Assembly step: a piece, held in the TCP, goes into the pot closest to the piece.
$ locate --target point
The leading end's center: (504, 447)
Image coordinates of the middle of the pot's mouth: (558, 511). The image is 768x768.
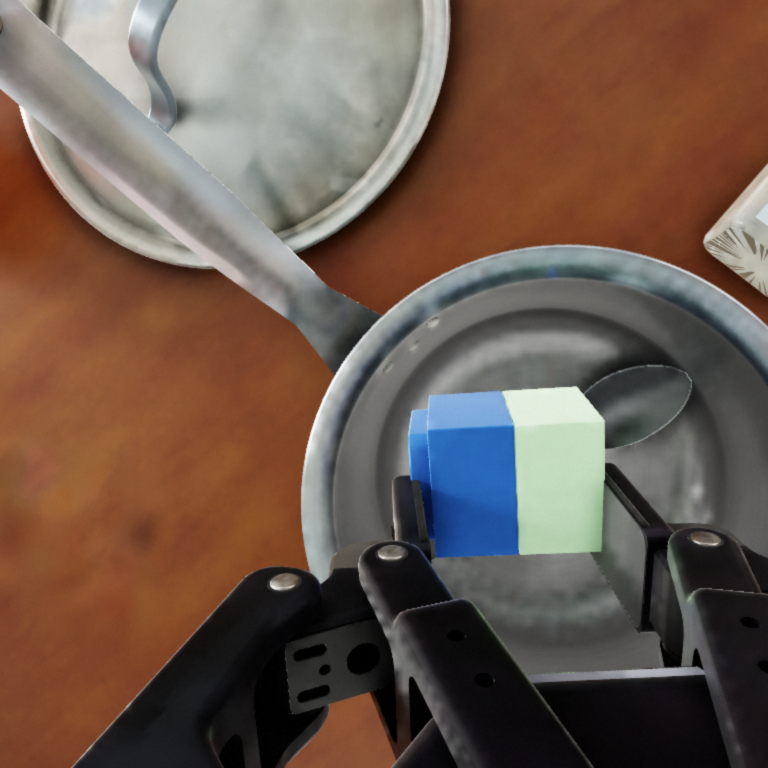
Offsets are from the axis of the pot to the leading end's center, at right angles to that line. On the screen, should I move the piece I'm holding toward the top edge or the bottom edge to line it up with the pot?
bottom
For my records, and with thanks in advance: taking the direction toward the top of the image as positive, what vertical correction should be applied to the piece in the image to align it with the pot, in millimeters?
-20.5 mm
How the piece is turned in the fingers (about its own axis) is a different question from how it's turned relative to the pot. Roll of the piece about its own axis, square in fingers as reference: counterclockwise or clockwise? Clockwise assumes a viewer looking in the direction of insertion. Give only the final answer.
counterclockwise
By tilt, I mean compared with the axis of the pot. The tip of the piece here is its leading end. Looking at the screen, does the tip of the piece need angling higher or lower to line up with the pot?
Lower
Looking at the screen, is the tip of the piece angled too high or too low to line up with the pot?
Too high
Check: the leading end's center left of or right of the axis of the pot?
left
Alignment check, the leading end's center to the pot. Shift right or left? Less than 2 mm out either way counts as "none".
right
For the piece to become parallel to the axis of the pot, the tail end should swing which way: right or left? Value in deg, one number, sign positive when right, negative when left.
-5
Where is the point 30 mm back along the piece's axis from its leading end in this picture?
(516, 489)
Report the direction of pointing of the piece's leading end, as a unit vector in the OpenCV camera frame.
[0.08, -0.23, 0.97]
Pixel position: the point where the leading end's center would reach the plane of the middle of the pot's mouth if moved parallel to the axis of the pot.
(503, 440)
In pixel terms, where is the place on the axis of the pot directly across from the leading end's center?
(564, 524)
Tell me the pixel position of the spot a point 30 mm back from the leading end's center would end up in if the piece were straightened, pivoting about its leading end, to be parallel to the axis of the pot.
(505, 460)
